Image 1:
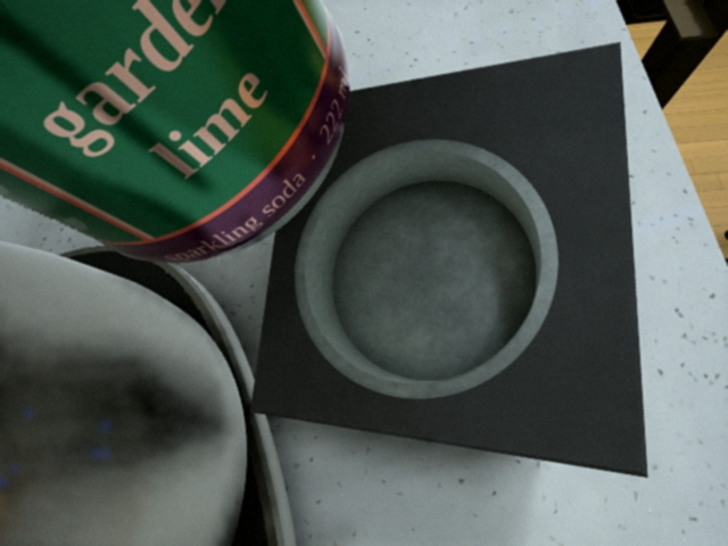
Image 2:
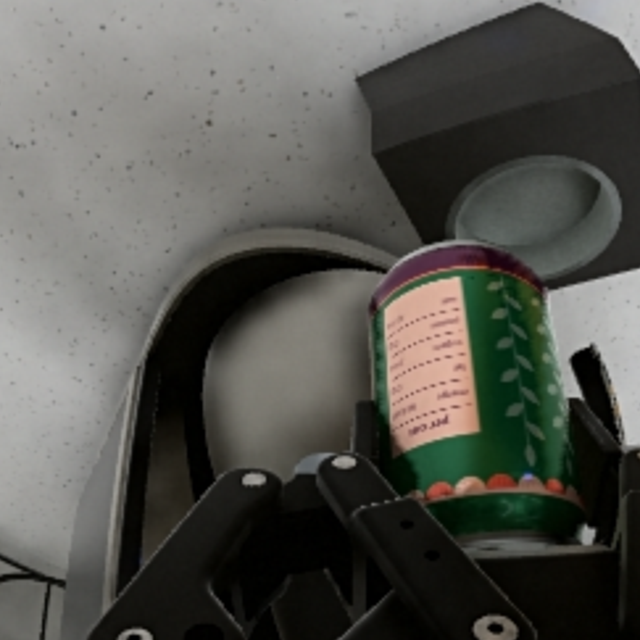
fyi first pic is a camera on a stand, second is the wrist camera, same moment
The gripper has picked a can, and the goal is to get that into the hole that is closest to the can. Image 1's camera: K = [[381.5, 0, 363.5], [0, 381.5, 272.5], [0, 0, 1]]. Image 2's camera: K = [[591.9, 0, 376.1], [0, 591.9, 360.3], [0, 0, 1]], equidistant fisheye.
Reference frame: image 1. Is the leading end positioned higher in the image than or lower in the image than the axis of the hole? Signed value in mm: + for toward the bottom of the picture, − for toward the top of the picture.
-18.4
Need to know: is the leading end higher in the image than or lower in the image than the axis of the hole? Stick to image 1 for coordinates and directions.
higher
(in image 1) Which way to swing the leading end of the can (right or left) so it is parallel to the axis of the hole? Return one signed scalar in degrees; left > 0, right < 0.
-2
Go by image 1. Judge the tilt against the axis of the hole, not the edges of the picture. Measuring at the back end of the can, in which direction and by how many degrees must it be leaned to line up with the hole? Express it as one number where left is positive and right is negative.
+2°
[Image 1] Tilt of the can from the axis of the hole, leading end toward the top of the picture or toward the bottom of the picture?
down
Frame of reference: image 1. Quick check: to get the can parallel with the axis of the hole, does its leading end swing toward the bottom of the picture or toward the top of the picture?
up
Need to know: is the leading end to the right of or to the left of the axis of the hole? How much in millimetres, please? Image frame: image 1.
left, 28.6 mm
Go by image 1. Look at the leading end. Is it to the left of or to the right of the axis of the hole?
left
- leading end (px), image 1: (230, 142)
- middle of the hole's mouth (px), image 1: (410, 259)
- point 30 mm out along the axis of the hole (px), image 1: (371, 219)
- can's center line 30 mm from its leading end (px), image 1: (92, 8)
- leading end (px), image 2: (456, 297)
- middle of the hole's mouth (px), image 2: (535, 225)
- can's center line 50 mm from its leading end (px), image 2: (471, 430)
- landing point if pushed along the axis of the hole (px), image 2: (446, 219)
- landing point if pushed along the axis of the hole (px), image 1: (313, 209)
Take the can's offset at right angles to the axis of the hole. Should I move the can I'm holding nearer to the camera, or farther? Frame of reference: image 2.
I should move it farther.
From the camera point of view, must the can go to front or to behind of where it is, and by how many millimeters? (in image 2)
To behind, 11.5 mm
